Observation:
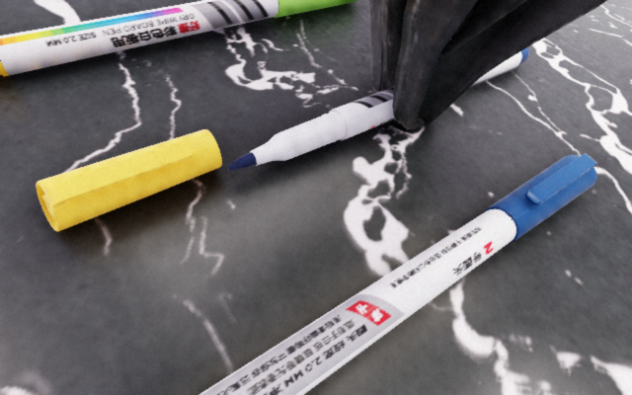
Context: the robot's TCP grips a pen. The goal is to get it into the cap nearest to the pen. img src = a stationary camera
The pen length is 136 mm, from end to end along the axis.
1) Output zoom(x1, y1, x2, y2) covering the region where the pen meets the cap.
zoom(150, 110, 300, 260)
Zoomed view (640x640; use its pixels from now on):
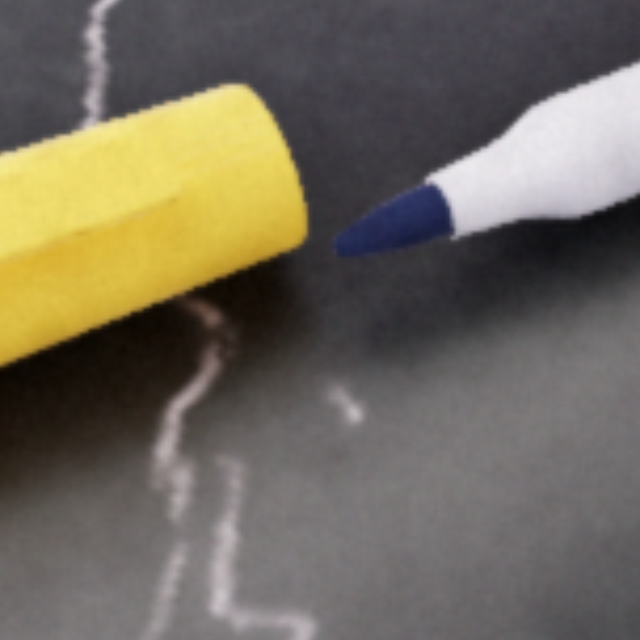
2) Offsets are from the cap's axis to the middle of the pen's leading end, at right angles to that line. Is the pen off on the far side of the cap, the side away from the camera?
No
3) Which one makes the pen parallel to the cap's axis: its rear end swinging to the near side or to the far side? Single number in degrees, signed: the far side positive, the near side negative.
-1
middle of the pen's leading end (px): (333, 250)
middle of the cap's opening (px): (267, 165)
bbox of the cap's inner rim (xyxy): [233, 94, 302, 234]
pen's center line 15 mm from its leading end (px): (538, 168)
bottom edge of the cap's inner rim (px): (296, 234)
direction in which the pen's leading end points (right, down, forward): [-0.80, 0.39, -0.46]
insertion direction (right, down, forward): [-0.81, 0.38, -0.45]
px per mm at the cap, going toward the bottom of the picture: 16.1
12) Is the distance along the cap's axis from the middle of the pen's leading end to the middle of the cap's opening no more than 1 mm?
yes
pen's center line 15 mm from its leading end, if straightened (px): (540, 170)
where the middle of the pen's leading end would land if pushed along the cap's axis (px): (327, 252)
